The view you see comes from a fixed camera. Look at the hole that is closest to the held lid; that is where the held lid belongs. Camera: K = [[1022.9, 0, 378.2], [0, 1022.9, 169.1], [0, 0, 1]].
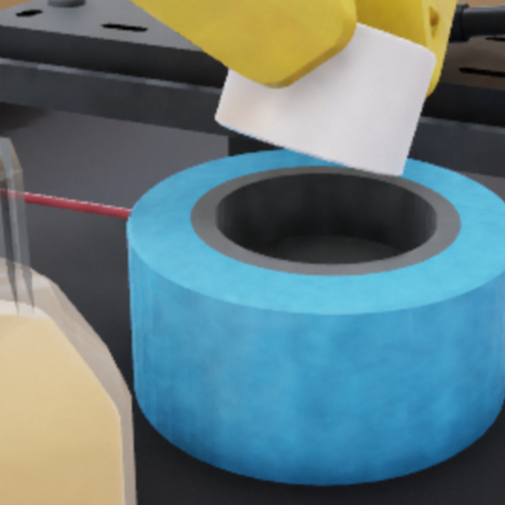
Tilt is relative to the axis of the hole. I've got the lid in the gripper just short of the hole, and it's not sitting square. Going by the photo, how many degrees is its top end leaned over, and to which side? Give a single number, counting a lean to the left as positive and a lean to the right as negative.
-15°

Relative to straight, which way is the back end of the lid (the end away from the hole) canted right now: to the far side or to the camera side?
Far side

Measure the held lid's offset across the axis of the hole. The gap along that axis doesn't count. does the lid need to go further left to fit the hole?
no
